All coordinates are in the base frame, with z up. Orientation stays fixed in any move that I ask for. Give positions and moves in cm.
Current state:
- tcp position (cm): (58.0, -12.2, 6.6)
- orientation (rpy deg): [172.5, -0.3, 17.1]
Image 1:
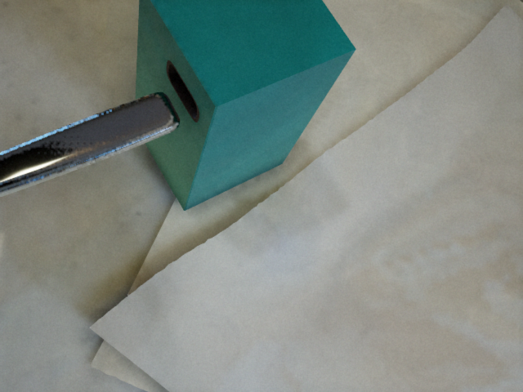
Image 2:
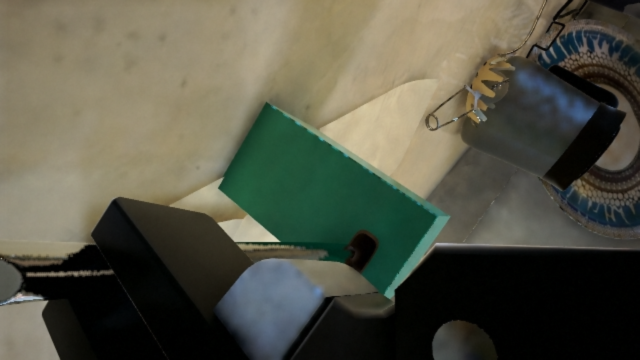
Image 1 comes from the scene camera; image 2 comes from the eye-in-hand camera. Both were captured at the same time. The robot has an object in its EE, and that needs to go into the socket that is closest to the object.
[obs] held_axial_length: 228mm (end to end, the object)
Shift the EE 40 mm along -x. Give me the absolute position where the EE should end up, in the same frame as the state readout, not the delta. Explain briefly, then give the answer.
Now at (58.0, -12.2, 6.6)
Move by (-4.0, 0.0, 0.0)
x: 58.0 - 4.0 = 54.0
y: -12.2 + 0.0 = -12.2
z: 6.6 + 0.0 = 6.6
Final answer: (54.0, -12.2, 6.6)
